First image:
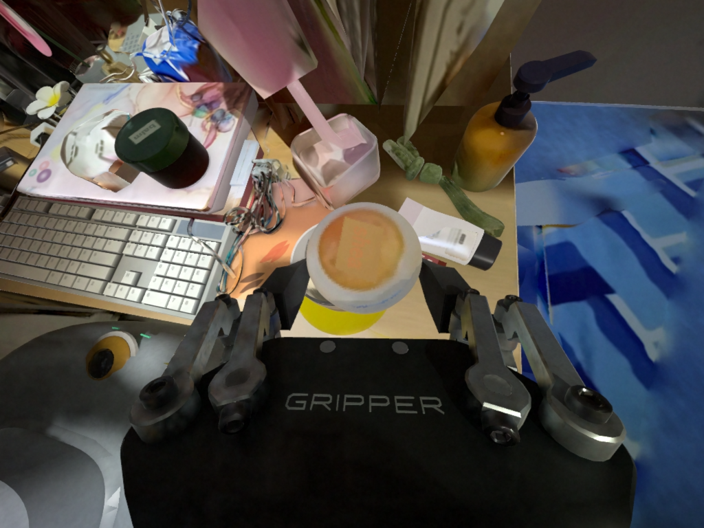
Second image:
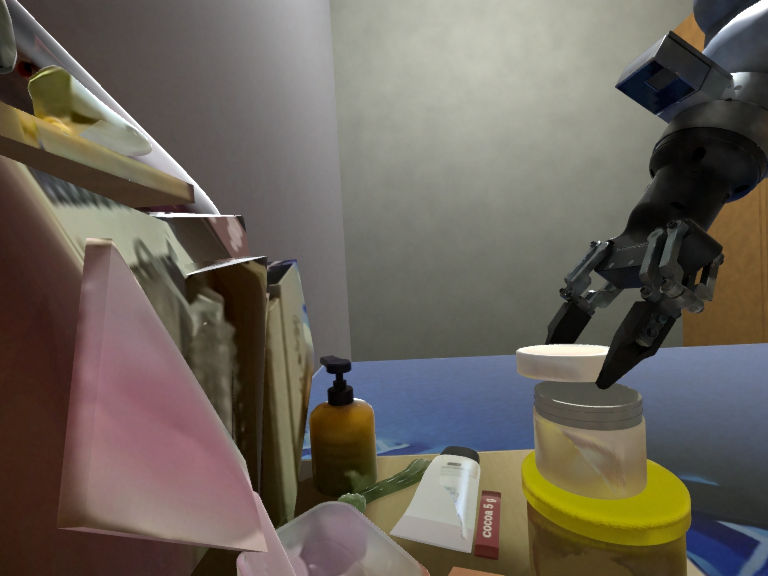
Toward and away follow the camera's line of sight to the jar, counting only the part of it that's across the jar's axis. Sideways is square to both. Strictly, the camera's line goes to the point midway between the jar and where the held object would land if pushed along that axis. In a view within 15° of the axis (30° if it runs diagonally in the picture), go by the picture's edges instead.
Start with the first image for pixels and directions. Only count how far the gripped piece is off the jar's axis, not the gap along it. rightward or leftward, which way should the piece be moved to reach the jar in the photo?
leftward

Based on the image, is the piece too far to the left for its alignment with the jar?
No

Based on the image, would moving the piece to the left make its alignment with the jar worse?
No

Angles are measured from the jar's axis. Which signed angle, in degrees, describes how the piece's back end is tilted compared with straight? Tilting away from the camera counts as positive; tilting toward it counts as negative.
-3°

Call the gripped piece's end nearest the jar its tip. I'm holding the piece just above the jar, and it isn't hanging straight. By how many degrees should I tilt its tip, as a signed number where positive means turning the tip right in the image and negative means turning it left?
3°

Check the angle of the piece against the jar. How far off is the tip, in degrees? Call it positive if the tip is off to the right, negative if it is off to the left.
-3°

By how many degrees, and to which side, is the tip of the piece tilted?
3° to the left

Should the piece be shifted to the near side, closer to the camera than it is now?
No
